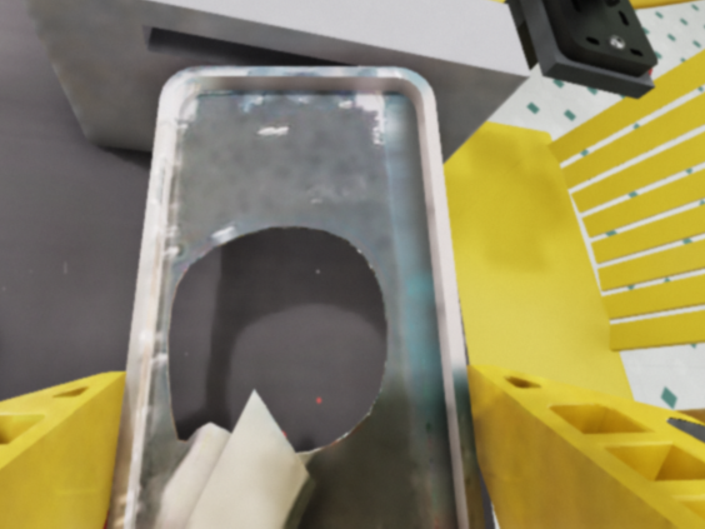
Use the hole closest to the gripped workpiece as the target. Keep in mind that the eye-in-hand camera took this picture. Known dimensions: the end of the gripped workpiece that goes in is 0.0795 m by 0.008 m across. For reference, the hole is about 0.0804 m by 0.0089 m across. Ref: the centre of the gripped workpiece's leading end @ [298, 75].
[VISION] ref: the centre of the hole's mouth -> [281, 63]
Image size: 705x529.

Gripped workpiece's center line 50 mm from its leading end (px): [298, 231]
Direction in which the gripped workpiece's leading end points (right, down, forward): [0.00, -0.96, 0.29]
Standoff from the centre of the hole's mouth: 5 mm
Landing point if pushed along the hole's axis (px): [298, 63]

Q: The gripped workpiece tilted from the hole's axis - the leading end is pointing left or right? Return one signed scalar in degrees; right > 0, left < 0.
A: -1

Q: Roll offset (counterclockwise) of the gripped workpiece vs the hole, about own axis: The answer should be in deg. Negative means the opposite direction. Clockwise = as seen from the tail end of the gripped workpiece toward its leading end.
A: +12

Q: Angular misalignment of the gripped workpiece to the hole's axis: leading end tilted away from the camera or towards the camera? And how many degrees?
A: Towards, 8°

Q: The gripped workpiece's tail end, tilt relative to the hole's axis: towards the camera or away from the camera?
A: Away

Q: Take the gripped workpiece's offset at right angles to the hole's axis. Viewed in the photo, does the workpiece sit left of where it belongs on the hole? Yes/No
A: No

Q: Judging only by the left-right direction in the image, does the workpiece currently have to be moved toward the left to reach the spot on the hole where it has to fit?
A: Yes
